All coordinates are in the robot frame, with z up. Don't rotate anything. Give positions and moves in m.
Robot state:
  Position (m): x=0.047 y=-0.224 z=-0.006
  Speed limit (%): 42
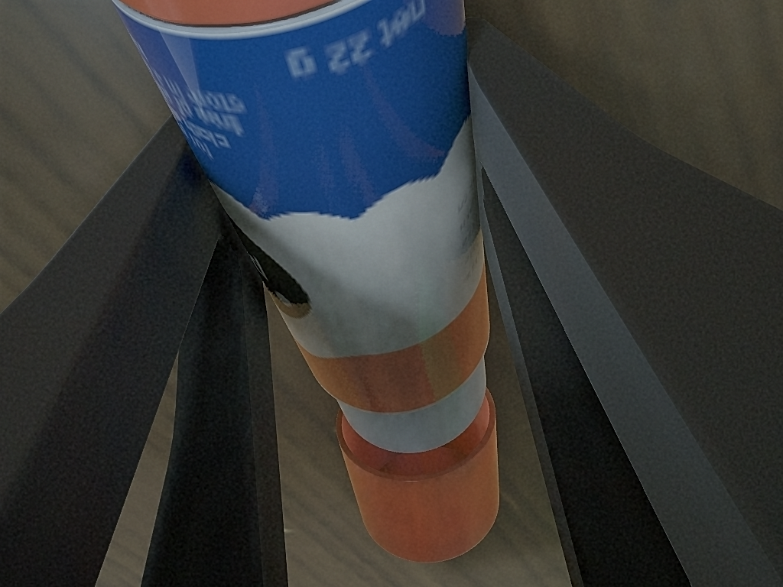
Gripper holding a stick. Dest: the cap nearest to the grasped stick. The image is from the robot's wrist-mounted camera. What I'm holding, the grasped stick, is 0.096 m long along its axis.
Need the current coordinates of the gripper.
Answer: x=0.047 y=-0.224 z=-0.006
